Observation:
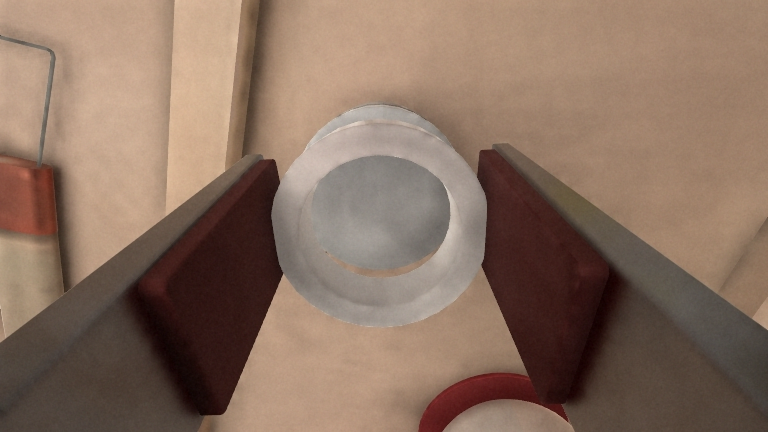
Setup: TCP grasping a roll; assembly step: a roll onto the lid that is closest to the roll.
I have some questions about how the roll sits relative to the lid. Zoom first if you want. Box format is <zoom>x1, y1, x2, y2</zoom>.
<zoom>180, 40, 550, 410</zoom>
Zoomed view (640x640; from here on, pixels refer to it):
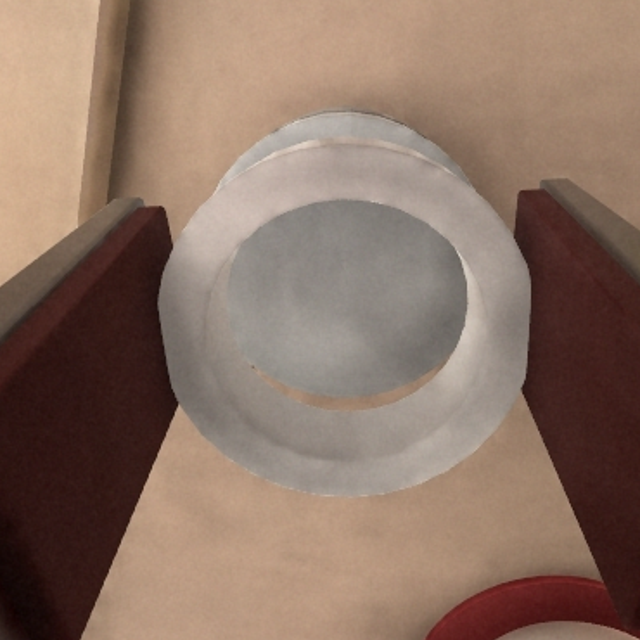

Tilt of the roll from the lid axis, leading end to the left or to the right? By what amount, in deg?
0 deg

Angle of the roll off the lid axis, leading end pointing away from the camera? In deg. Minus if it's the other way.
0
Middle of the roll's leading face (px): (347, 304)
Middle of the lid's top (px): (345, 270)
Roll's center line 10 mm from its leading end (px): (346, 331)
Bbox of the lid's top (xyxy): [197, 115, 492, 399]
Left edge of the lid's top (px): (197, 268)
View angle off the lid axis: 17 deg
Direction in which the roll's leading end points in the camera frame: [0.00, -0.34, 0.94]
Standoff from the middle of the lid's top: 16.0 mm
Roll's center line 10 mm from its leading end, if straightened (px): (347, 331)
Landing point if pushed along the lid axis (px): (347, 271)
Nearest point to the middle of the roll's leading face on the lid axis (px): (345, 303)
